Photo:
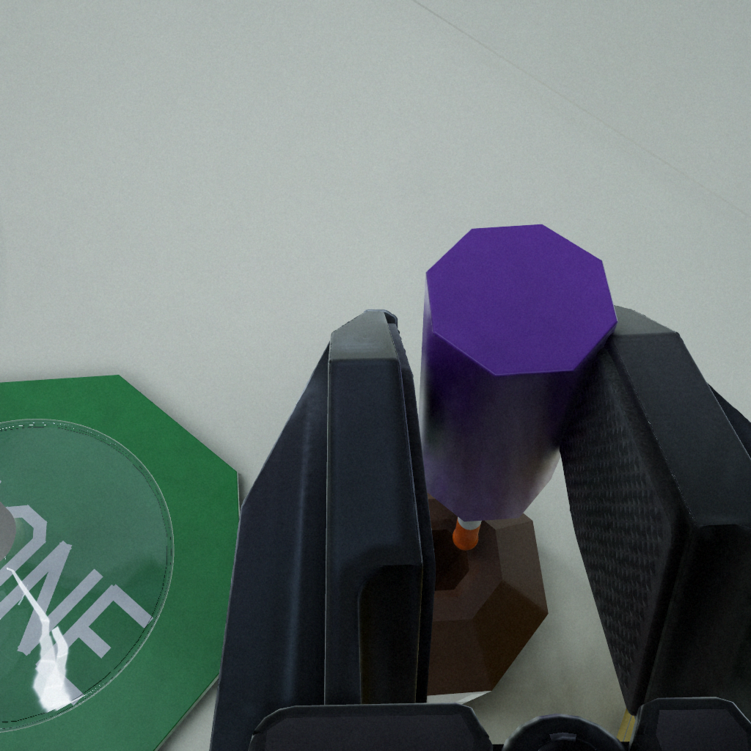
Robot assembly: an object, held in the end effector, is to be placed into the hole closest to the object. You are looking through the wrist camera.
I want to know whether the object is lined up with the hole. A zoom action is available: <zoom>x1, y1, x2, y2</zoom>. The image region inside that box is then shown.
<zoom>360, 470, 570, 680</zoom>
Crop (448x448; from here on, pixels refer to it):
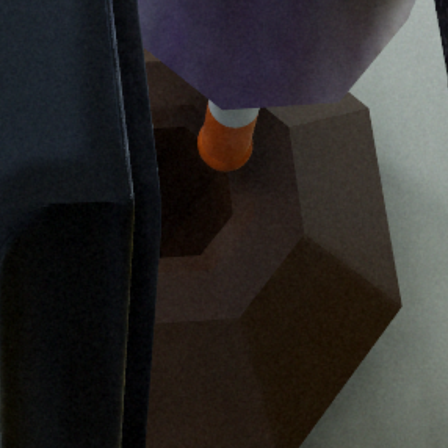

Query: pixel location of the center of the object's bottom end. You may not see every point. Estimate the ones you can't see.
[223, 152]

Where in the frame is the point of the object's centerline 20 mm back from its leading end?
[242, 66]

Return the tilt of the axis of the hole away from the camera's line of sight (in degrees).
16.4

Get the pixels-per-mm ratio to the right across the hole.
11.8

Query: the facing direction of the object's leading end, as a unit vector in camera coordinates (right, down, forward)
[0.02, 0.50, 0.87]

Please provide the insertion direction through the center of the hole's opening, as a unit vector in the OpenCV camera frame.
[-0.08, 0.44, 0.89]

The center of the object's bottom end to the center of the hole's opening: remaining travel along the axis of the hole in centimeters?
0.1 cm

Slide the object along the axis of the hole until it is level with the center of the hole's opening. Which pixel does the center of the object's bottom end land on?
[220, 156]

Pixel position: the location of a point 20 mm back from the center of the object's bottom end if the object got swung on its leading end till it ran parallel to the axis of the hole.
[271, 82]

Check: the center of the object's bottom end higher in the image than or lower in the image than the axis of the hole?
Higher

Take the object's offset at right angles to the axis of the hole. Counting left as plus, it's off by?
-5 mm

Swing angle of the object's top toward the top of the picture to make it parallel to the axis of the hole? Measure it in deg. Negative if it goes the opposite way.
-3.5
